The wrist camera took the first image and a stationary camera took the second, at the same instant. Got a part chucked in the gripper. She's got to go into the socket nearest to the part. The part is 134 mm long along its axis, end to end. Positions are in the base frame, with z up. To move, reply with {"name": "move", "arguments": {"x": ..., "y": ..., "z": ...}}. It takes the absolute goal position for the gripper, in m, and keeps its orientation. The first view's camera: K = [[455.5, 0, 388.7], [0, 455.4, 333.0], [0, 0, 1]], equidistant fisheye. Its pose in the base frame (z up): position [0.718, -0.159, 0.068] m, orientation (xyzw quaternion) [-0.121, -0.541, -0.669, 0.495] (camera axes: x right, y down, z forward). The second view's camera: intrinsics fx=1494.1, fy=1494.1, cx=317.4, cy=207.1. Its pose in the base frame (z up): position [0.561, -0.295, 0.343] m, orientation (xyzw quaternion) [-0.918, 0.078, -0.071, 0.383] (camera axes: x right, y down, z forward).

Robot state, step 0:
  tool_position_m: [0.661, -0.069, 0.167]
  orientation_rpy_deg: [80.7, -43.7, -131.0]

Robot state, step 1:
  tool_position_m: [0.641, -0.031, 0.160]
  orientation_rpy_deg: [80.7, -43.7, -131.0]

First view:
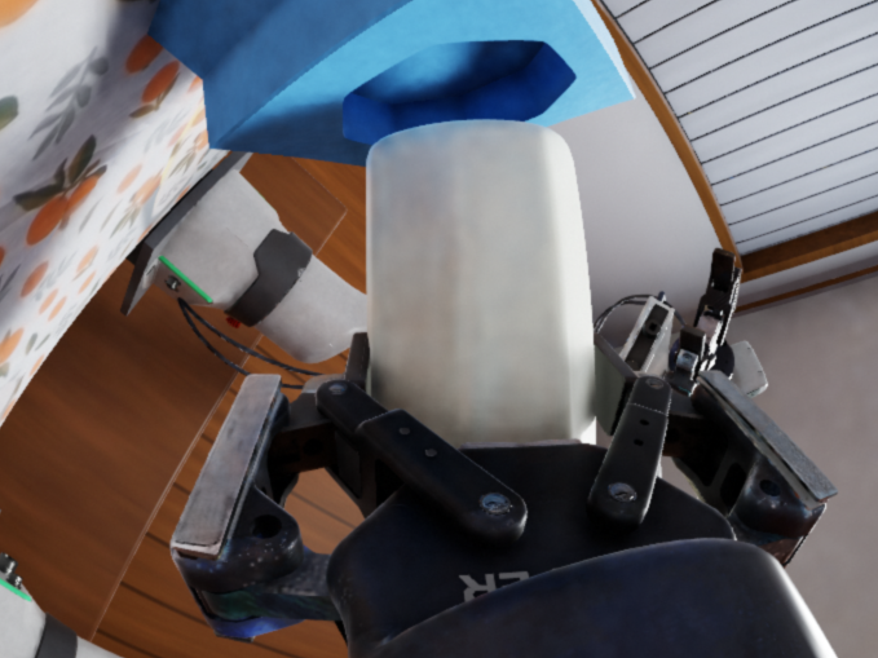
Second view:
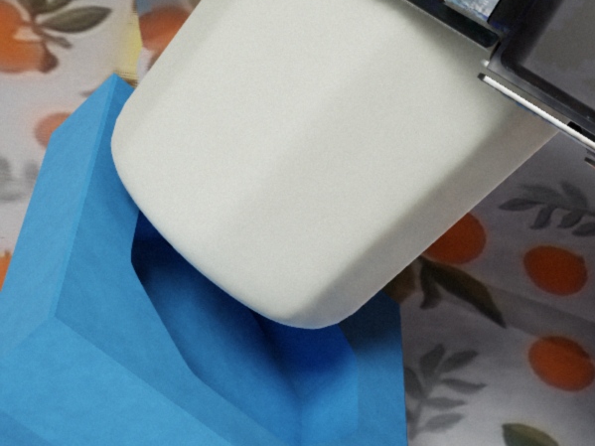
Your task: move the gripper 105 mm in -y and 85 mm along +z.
{"name": "move", "arguments": {"x": 0.641, "y": -0.136, "z": 0.245}}
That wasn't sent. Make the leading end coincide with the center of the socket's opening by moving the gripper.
{"name": "move", "arguments": {"x": 0.647, "y": -0.045, "z": 0.147}}
